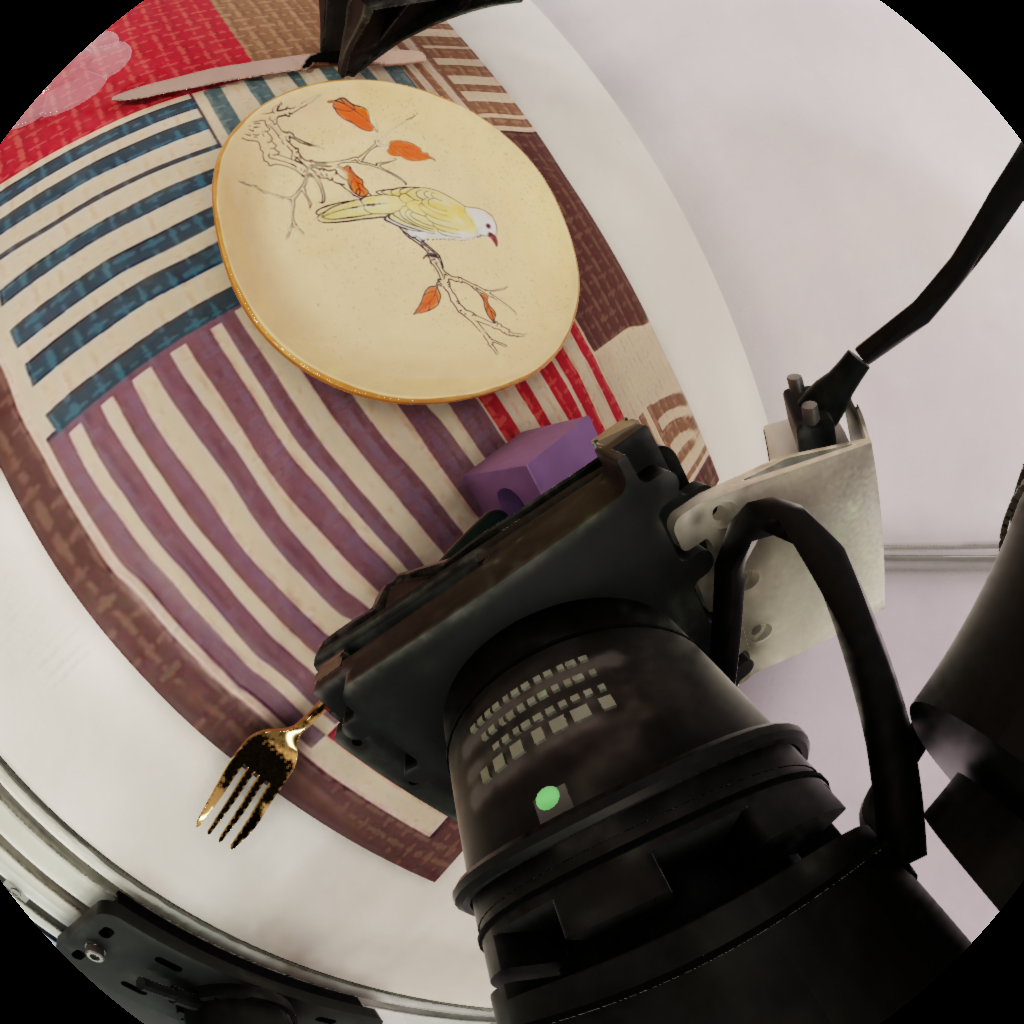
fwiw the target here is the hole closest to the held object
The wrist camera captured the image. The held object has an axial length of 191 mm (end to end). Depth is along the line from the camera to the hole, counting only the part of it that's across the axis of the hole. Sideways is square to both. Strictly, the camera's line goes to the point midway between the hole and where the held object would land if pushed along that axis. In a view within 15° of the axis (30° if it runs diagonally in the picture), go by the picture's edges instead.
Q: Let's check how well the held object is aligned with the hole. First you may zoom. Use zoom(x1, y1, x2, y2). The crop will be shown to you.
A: zoom(460, 470, 560, 570)
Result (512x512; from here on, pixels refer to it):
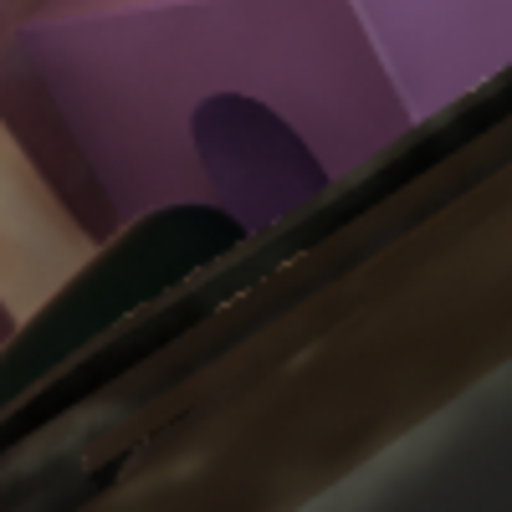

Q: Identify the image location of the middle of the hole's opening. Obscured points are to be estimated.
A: (276, 193)

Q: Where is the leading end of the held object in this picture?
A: (237, 230)

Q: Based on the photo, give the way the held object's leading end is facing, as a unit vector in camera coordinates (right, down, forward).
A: [0.61, -0.64, 0.46]

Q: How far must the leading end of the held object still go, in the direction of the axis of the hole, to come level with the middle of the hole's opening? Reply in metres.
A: 0.0016 m

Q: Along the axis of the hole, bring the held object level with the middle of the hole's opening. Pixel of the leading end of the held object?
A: (248, 220)

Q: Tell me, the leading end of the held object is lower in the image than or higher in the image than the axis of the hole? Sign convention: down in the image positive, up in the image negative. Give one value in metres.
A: 0.0002

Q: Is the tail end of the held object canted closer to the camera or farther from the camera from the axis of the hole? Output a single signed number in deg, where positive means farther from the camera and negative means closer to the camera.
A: 3

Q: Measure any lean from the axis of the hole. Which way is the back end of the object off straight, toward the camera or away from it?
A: Away from the camera, by 3°.

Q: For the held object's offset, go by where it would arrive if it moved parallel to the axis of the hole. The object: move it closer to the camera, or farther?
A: Closer

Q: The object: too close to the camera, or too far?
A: Too far

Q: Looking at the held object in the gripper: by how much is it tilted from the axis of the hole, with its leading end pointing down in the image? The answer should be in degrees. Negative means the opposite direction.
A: -5

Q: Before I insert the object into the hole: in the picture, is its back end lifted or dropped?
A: Dropped
